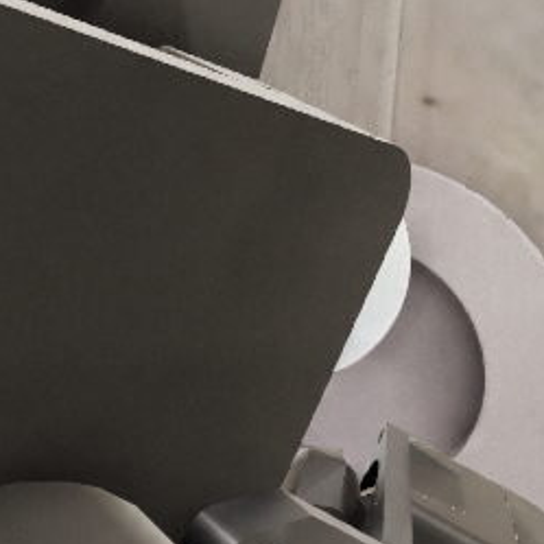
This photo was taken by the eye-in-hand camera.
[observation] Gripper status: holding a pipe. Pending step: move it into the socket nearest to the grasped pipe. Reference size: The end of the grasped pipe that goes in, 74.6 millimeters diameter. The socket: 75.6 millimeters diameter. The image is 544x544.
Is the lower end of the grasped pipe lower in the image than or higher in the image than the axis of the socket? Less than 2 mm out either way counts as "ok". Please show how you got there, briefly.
Leading end at (297, 255), socket at (357, 361)
Gap along the axis ≈ 8.5 mm
Pushed straight in, it lands at (303, 254)
Its miss has a component of 105.5 px up in the image
Scale that way ≈ 3.22 px/mm
Offset = 105.5 / 3.22 = 32.8 mm
=> higher
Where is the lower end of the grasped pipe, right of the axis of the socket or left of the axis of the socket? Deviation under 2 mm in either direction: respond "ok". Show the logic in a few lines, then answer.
Leading end at (297, 255), socket at (357, 361)
Gap along the axis ≈ 8.5 mm
Pushed straight in, it lands at (303, 254)
Its miss has a component of 49.4 px left
Scale that way ≈ 3.08 px/mm
Offset = 49.4 / 3.08 = 16.0 mm
=> left
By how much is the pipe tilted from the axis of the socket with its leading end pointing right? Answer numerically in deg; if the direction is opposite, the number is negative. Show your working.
Leading end at (297, 255)
10 mm back along its center line: (283, 254)
If it were straight, that would be at (289, 256)
The difference has a component of 6.1 px left
At about 3.12 px/mm, that's 6.1 / 3.12 = 2.0 mm
Its back end leans asin(2.0 / 10) = 12° that way, so its leading end points right
=> 12
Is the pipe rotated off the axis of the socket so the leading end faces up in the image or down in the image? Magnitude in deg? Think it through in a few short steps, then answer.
Leading end at (297, 255)
10 mm back along its center line: (283, 254)
If it were straight, that would be at (289, 256)
The difference has a component of 1.9 px up in the image
At about 3.28 px/mm, that's 1.9 / 3.28 = 0.6 mm
Its back end leans asin(0.6 / 10) = 3° that way, so its leading end points down in the image
=> down, 3°
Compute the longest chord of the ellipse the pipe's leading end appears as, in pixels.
235 px
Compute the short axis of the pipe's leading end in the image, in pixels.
212 px
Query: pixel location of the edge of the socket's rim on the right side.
(485, 369)
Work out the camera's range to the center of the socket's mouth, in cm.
31.3 cm
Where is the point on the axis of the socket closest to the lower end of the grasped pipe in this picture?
(352, 365)
